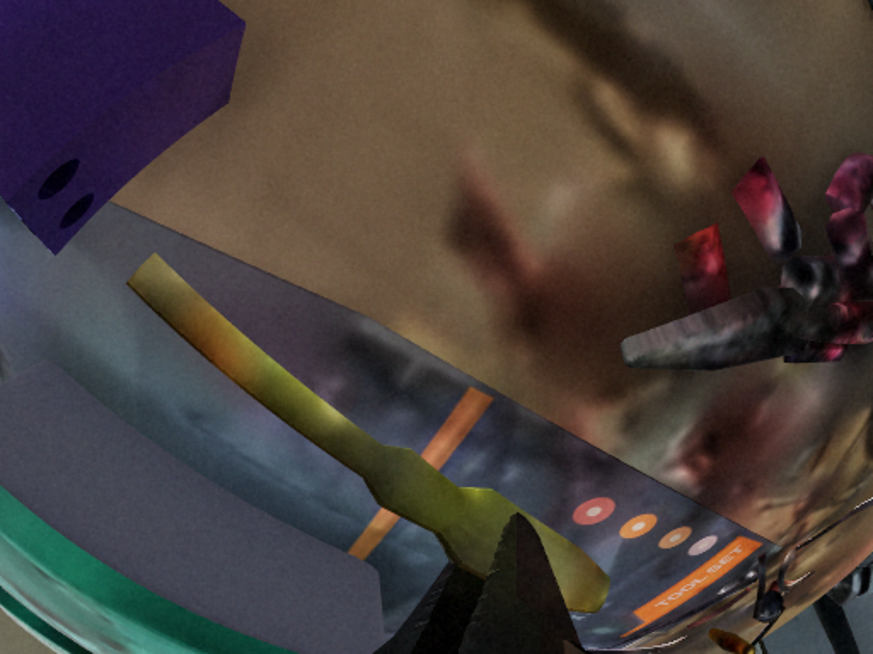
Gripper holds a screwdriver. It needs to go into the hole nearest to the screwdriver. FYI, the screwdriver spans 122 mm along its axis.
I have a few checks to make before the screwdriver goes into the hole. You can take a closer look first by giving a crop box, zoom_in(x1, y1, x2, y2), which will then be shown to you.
zoom_in(0, 40, 350, 390)
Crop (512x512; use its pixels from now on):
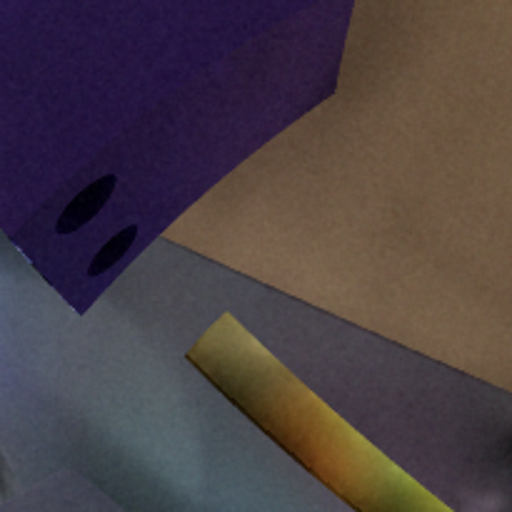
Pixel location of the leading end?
[204, 332]
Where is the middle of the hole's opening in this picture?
[86, 204]
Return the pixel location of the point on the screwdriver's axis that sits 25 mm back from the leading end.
[383, 496]
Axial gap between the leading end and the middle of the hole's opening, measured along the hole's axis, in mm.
20 mm
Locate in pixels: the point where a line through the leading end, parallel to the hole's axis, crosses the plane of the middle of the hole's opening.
[93, 211]
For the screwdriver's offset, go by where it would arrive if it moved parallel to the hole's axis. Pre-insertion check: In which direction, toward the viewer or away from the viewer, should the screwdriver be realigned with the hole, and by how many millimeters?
Toward the viewer, 2 mm
